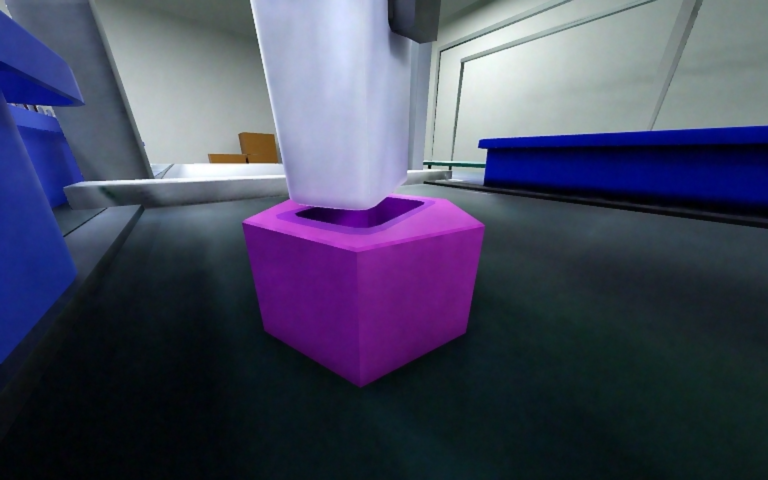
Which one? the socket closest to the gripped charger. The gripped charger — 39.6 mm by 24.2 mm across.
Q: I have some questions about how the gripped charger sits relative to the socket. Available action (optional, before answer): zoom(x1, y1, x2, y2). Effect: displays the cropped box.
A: zoom(150, 0, 530, 380)
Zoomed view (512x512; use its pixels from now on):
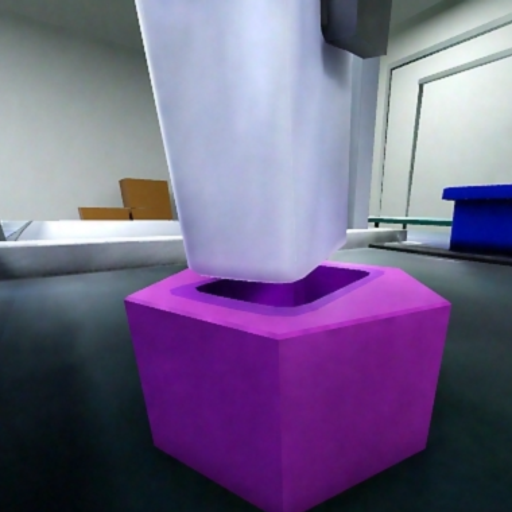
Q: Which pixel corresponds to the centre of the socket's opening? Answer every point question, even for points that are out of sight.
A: (294, 279)
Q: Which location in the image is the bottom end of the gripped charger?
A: (281, 256)
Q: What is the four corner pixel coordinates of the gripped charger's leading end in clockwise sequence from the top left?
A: (178, 276), (272, 238), (351, 242), (297, 288)
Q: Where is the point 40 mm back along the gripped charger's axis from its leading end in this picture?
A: (266, 28)
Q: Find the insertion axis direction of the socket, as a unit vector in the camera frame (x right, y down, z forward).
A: [-0.02, 0.94, 0.35]
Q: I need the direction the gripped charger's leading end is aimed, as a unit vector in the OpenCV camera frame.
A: [0.01, 0.90, 0.44]
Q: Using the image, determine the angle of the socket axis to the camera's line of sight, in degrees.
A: 78°
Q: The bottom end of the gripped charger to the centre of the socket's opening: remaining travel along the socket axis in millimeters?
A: 6.4 mm
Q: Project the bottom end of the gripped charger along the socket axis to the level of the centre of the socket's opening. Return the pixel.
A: (281, 283)
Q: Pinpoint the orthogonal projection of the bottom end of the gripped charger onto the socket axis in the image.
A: (293, 253)
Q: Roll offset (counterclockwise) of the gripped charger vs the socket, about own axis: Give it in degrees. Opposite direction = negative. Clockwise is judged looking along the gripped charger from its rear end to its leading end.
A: 11
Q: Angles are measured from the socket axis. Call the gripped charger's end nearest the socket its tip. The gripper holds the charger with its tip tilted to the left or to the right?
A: The tip is tilted to the right.
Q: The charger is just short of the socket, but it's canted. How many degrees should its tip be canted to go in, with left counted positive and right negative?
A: +2°
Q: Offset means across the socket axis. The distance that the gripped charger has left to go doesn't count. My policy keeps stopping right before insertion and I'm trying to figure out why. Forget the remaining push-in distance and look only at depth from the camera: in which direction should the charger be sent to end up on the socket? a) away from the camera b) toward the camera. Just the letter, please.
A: a
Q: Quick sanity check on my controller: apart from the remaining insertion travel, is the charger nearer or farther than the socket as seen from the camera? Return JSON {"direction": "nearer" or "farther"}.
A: {"direction": "nearer"}
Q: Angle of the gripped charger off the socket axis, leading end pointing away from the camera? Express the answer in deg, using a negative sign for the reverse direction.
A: 5
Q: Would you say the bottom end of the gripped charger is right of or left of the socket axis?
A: left
